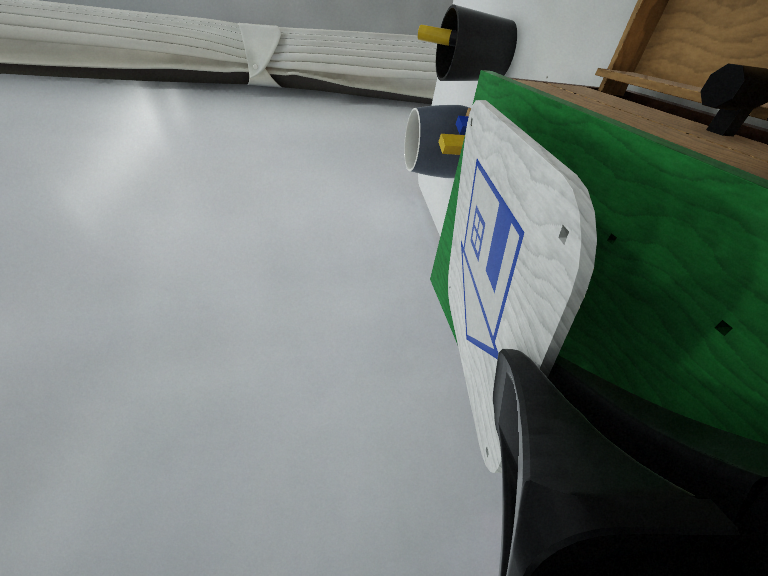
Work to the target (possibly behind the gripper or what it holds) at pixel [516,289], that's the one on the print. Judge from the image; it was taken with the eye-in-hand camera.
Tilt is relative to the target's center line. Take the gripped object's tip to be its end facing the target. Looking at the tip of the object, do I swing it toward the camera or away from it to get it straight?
Away

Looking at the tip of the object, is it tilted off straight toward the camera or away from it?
Toward

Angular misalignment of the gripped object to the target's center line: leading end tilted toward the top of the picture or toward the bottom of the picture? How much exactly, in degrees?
down, 1 degree

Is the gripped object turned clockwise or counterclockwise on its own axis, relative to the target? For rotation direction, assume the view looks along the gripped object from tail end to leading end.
counterclockwise

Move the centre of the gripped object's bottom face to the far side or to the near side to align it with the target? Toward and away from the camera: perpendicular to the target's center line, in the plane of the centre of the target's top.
far side

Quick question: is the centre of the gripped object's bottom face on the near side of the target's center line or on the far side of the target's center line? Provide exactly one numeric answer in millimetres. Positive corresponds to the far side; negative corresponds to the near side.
-19.1
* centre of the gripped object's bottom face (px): (486, 274)
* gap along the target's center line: 27.3 mm
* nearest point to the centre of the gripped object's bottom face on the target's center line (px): (468, 290)
